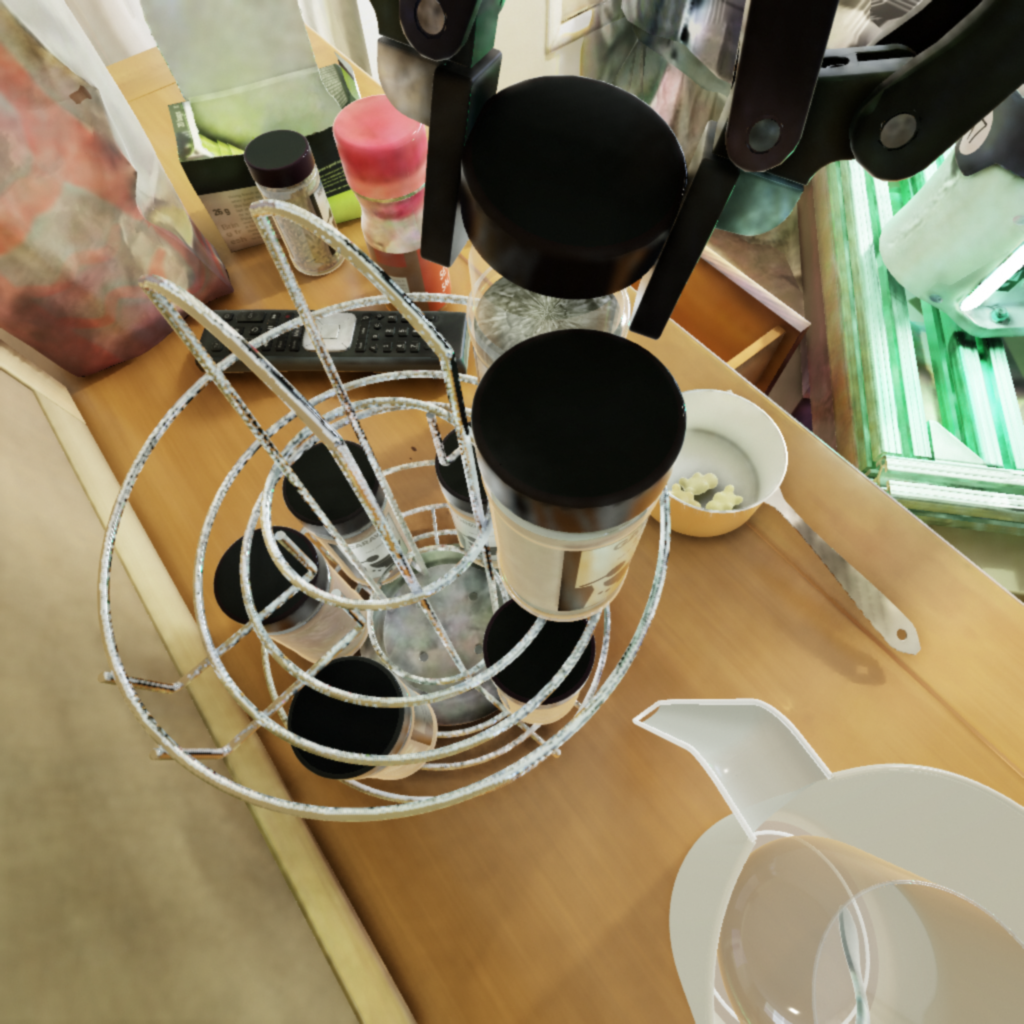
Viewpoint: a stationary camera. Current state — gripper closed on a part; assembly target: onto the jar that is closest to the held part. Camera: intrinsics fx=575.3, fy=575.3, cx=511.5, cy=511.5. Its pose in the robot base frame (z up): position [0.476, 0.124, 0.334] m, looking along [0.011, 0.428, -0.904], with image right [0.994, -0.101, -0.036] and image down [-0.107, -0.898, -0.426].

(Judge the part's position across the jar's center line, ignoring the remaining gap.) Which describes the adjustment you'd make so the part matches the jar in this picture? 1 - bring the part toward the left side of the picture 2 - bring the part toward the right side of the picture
1
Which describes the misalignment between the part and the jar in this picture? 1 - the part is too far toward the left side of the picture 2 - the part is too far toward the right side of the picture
2
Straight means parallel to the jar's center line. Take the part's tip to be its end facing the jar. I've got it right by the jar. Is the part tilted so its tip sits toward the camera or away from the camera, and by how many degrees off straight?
Tip away from the camera, 8°
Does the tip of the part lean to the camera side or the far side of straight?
It leans to the far side, by 8°.
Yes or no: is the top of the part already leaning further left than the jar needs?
no
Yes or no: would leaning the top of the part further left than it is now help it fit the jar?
yes
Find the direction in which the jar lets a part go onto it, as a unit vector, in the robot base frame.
[0.00, 0.00, -1.00]
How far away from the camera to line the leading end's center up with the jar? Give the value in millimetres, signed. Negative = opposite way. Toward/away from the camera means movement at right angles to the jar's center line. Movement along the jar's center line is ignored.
4
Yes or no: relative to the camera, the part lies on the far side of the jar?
No
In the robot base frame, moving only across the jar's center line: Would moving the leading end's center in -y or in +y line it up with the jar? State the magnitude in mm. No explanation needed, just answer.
+y, 5 mm
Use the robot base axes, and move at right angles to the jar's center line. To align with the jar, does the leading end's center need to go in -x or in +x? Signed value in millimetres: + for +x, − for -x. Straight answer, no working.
-2
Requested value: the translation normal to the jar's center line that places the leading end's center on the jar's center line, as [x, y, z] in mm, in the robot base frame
[-2.4, 4.8, 0.0]
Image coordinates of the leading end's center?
(565, 210)
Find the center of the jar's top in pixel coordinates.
(548, 303)
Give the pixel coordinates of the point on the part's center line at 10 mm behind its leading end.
(574, 171)
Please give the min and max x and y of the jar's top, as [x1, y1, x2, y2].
[466, 244, 631, 369]
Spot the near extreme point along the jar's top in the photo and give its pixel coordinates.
(545, 369)
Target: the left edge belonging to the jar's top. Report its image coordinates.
(466, 301)
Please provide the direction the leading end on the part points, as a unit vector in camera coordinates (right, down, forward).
[-0.09, 0.28, 0.96]
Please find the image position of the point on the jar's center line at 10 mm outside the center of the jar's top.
(549, 272)
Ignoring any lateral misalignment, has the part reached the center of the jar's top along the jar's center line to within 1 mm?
No
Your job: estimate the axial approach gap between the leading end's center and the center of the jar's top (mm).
31 mm
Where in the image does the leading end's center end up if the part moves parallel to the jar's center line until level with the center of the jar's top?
(559, 315)
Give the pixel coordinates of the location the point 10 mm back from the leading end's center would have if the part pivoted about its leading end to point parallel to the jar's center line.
(567, 165)
